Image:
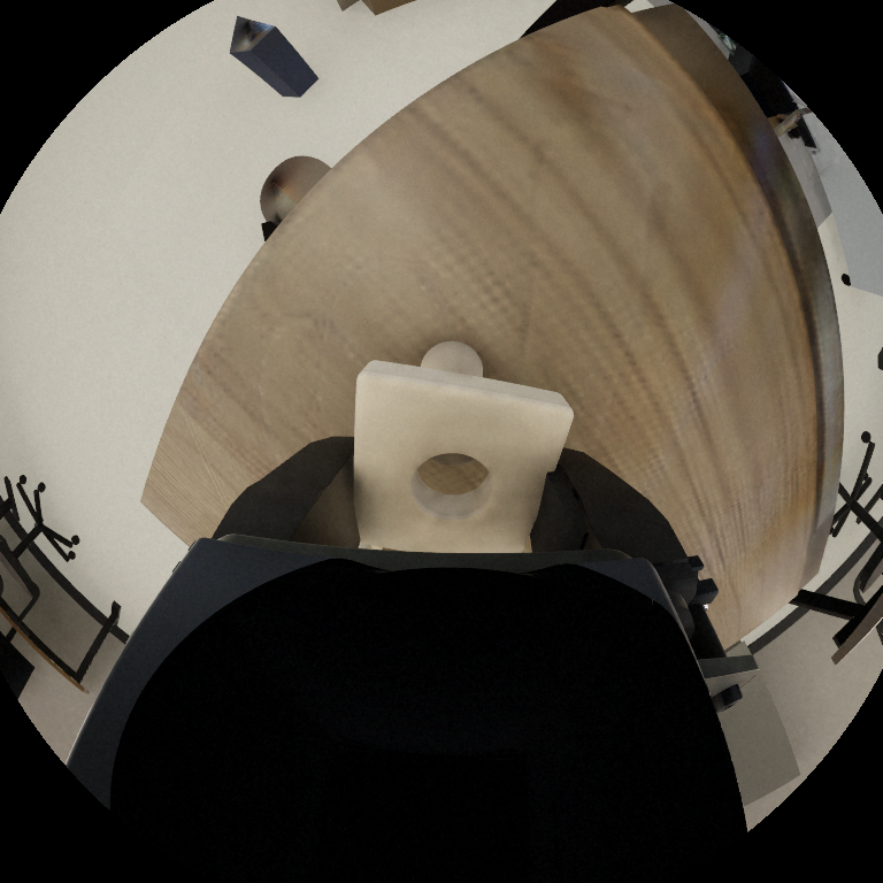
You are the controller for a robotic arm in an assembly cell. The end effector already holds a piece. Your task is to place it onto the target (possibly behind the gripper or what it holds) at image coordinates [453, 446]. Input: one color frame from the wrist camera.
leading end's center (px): [451, 463]
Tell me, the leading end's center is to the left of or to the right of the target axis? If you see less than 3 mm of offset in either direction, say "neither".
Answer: neither
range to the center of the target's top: 8.1 cm
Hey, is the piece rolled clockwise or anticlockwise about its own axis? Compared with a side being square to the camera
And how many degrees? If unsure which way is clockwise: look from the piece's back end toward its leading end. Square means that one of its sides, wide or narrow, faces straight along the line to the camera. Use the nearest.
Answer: 7 degrees clockwise
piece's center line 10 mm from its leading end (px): [450, 488]
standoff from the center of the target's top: 0.8 mm
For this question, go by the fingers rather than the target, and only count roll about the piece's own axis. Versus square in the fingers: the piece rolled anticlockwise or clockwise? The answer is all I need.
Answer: clockwise
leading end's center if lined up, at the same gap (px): [453, 447]
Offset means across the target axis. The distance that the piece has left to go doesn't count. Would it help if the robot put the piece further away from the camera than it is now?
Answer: No
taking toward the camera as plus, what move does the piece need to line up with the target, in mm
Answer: +4.3 mm
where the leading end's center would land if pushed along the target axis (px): [451, 461]
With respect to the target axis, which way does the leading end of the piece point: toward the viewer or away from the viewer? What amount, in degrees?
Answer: 1 degree toward
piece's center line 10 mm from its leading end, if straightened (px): [451, 487]
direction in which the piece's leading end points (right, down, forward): [0.05, -0.48, 0.87]
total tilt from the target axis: 2 degrees
